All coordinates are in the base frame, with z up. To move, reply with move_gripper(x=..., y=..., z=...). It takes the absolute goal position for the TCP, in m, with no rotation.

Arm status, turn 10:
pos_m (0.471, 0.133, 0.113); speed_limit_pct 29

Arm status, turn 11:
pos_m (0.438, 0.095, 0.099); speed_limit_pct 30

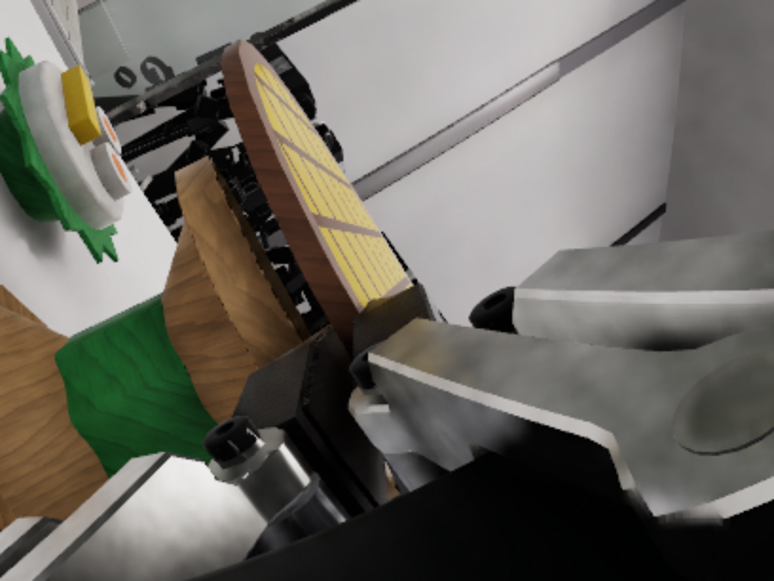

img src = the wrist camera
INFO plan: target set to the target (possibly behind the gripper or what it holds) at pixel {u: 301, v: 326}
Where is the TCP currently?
(0.438, 0.095, 0.099)
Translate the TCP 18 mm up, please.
move_gripper(x=0.438, y=0.095, z=0.117)
